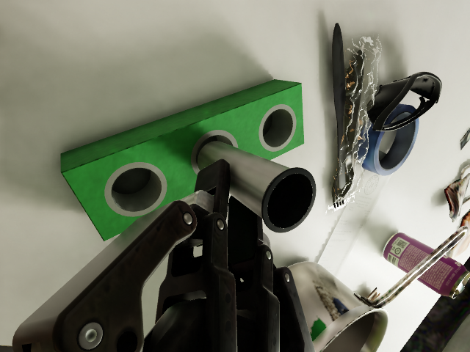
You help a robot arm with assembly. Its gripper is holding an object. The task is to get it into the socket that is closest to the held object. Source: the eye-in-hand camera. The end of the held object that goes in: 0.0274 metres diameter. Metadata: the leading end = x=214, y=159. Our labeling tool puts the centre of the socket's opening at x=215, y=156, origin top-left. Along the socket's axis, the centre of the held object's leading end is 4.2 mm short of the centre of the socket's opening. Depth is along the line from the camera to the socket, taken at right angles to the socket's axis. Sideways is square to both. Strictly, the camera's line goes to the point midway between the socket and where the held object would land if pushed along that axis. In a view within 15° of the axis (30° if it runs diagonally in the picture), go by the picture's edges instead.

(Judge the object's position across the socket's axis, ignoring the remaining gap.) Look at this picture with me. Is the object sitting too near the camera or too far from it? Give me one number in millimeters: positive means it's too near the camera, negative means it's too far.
+2 mm

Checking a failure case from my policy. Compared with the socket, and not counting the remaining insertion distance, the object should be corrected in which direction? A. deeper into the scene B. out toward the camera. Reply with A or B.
A

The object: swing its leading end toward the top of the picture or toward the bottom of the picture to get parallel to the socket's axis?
up

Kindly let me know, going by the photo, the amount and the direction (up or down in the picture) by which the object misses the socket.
Down, 2 mm

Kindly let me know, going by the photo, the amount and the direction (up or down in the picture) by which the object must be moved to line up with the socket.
Up, 2 mm

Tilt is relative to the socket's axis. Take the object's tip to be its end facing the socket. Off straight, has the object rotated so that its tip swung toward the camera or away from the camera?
Away from the camera

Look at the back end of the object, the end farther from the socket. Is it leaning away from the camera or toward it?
Toward it
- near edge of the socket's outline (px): x=200, y=145
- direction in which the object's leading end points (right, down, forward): [-0.50, -0.30, 0.81]
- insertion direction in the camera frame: [-0.52, -0.37, 0.77]
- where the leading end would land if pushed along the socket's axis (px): x=211, y=157
